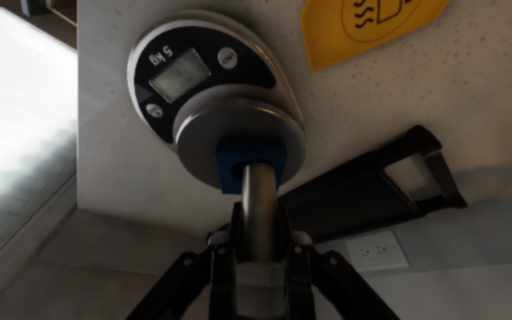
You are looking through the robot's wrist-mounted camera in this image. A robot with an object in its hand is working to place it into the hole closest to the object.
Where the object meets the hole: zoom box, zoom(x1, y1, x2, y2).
zoom(190, 130, 370, 310)
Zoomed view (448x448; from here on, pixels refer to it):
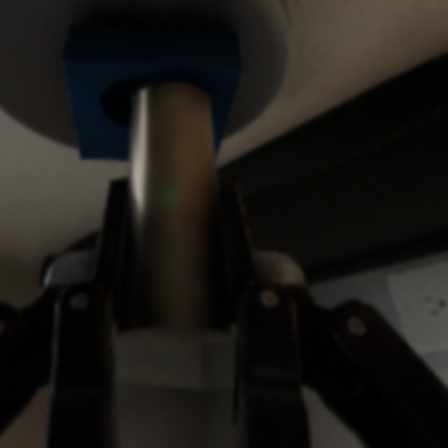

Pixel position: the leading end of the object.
[171, 102]

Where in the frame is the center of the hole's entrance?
[141, 105]

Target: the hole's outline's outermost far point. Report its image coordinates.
[141, 129]

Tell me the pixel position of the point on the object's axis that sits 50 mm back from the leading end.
[172, 224]

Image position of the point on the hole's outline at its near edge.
[141, 77]

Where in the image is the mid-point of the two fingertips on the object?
[171, 196]

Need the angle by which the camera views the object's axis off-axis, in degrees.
53°

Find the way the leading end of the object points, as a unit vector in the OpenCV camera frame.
[0.00, -0.76, 0.65]

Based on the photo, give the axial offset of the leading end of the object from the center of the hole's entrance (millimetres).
2 mm

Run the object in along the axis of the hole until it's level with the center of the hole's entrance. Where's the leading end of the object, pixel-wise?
[171, 99]

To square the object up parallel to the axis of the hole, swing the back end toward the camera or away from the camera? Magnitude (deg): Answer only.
Toward, 2°

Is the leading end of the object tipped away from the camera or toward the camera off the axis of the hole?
Toward

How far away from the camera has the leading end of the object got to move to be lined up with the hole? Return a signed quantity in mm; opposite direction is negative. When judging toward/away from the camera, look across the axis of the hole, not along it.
4

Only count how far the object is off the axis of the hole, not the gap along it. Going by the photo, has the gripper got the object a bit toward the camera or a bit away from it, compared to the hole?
A bit toward the camera, 4 mm.

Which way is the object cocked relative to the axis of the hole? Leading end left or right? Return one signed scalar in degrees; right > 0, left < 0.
-1

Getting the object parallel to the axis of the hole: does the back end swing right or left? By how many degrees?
Left, 1°
